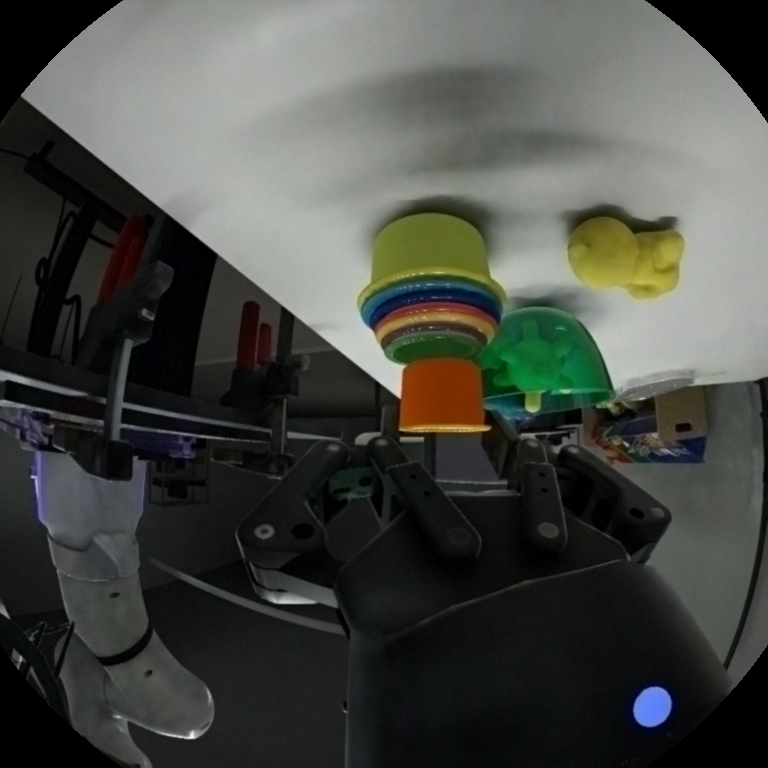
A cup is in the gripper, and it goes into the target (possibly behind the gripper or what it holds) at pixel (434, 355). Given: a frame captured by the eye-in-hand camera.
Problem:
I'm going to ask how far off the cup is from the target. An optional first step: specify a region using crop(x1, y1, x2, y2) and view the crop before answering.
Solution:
crop(370, 320, 530, 480)
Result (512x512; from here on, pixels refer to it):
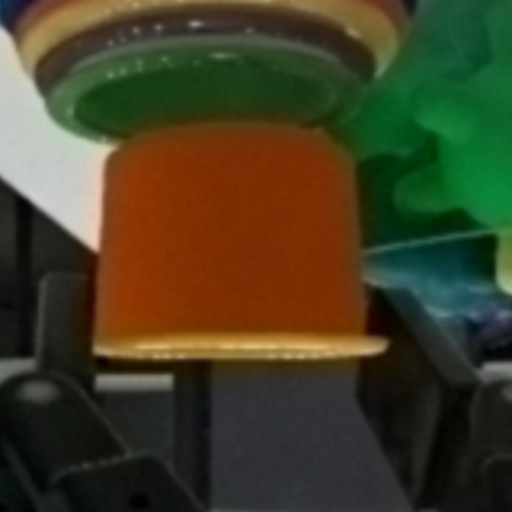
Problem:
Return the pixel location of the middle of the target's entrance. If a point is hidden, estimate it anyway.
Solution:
(205, 113)
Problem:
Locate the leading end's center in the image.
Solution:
(228, 149)
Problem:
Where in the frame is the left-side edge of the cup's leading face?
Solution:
(110, 151)
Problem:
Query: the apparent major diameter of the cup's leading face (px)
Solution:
236 px
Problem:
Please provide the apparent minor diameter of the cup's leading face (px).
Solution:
56 px
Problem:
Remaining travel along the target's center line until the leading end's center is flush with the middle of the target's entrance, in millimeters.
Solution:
7.1 mm
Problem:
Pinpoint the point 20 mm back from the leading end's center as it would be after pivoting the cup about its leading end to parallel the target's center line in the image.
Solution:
(232, 268)
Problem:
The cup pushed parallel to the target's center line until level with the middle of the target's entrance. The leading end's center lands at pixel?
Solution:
(227, 109)
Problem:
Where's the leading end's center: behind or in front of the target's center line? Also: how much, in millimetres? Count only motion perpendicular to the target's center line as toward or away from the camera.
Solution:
in front, 2.0 mm
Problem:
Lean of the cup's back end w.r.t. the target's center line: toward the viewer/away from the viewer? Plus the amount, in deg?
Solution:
away, 2 degrees
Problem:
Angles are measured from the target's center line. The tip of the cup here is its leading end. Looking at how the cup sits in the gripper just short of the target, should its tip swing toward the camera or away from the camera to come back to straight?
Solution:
Its tip should swing 2° away from the camera.
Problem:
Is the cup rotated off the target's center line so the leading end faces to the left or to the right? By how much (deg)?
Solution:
right, 1 degree
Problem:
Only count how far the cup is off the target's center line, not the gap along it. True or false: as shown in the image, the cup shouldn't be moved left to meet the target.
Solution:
False
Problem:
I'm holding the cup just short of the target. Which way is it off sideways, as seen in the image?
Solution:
Right.
